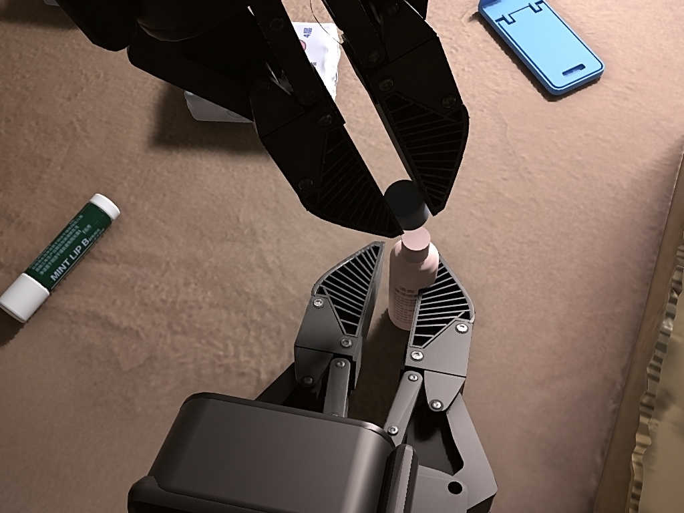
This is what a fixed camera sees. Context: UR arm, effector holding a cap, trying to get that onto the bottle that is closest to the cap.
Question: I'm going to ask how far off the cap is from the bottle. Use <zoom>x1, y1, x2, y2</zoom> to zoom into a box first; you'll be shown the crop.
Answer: <zoom>370, 170, 470, 270</zoom>
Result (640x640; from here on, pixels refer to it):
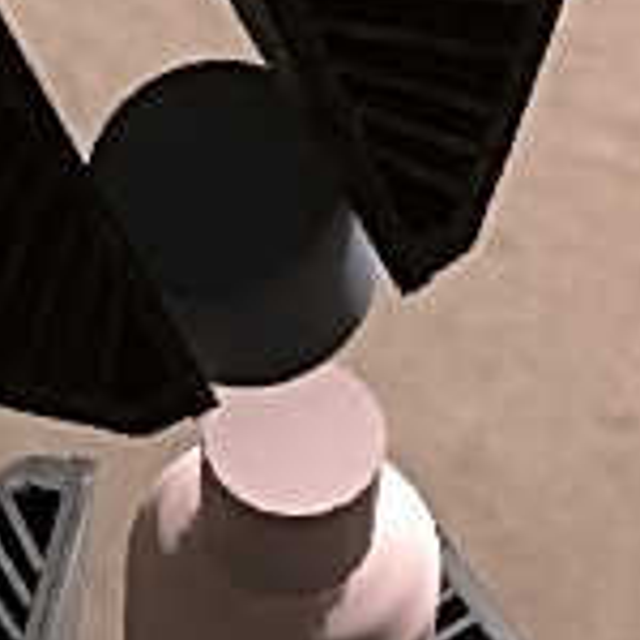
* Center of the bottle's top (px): (294, 434)
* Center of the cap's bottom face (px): (257, 279)
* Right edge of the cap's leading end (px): (382, 276)
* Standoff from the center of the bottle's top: 14.1 mm
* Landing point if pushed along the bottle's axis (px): (250, 398)
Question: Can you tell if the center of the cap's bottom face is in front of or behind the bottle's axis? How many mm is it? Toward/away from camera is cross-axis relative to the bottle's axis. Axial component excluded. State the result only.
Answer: Behind, 2.4 mm
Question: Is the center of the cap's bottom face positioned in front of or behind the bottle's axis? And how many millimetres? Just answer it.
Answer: Behind, 2.4 mm
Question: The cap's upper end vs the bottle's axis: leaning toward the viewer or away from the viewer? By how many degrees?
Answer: Toward, 8°
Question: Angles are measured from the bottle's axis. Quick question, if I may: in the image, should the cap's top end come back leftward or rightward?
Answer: It should come back 13° rightward.
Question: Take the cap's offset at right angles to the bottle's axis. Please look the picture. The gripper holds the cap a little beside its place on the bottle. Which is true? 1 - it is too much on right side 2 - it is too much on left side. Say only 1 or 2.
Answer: 2
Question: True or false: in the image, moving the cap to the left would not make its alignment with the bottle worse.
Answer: False
